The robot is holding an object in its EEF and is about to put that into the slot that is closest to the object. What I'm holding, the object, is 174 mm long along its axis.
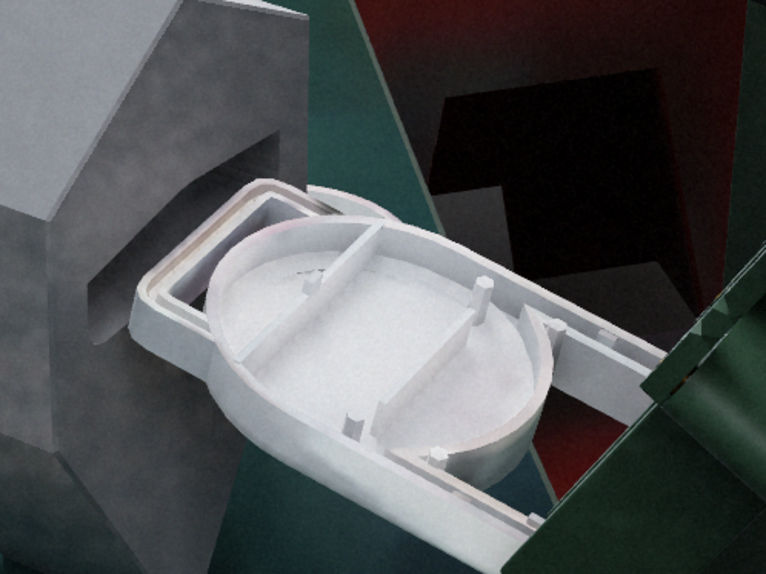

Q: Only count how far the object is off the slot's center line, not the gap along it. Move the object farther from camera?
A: Yes

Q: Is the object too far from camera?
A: No

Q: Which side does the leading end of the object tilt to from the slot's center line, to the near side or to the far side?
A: near side

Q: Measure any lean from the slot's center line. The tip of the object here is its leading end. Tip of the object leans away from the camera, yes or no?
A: No
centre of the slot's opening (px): (186, 230)
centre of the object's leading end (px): (190, 251)
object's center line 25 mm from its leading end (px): (304, 313)
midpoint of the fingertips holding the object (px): (589, 573)
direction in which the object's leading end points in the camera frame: [-0.84, -0.45, 0.31]
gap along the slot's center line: 6 mm
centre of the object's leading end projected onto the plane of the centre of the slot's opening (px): (164, 242)
